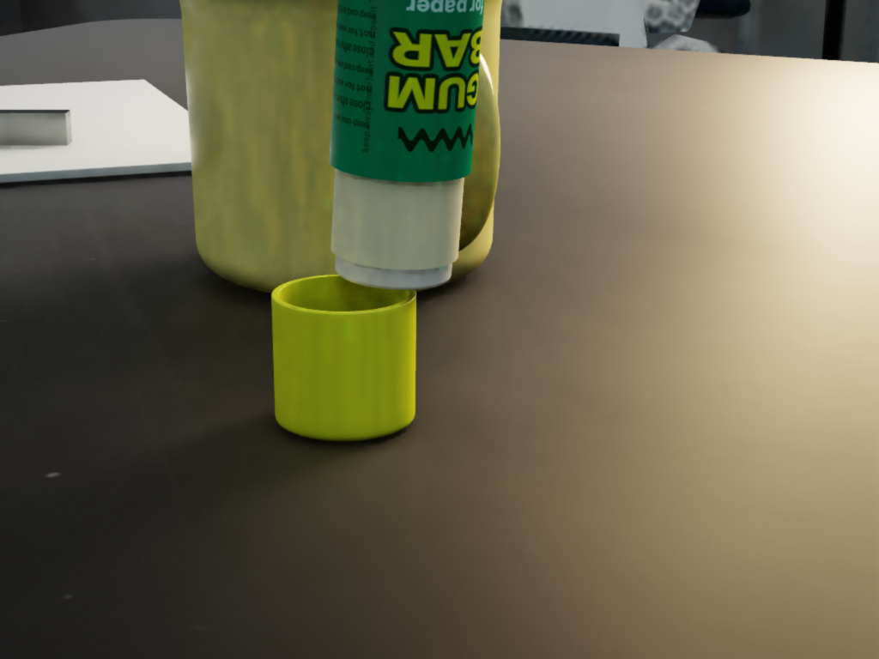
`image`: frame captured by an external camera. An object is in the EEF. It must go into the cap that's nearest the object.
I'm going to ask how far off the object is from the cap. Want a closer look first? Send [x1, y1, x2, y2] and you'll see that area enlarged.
[160, 0, 600, 440]
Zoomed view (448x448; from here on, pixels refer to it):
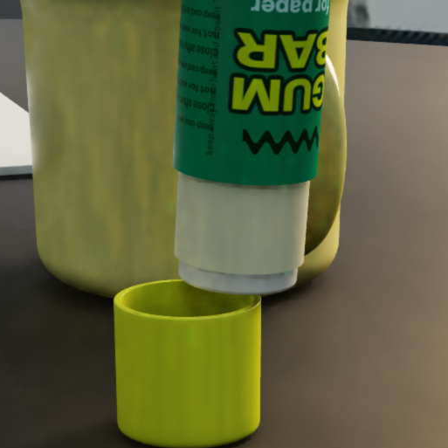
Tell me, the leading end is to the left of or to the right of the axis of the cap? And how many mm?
Right, 10.4 mm
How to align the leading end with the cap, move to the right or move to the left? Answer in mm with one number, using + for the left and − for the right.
+10.4
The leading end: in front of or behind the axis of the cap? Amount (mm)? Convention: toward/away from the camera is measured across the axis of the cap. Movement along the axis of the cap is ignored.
Behind, 3.1 mm
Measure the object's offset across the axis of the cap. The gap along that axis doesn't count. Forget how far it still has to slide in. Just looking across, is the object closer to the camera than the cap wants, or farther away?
farther away
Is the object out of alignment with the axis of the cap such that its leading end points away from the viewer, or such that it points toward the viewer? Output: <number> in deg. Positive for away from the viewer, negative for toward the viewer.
+1
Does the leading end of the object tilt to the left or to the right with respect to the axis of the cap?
Left
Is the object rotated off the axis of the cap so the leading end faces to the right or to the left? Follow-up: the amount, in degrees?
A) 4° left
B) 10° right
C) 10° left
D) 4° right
A
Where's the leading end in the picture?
(237, 279)
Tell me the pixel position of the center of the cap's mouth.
(187, 298)
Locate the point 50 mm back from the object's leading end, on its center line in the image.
(253, 39)
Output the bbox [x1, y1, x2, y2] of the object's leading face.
[178, 262, 296, 296]
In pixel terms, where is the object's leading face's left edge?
(178, 275)
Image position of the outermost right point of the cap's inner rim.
(254, 297)
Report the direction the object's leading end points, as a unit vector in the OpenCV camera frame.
[-0.07, 0.95, 0.31]
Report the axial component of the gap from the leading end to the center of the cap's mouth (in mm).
3.2 mm
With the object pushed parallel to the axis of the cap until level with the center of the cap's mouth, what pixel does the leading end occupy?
(237, 294)
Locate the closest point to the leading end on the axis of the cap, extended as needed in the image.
(187, 283)
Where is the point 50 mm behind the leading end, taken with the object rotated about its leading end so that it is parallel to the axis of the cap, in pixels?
(237, 38)
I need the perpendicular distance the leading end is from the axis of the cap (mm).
10.9 mm
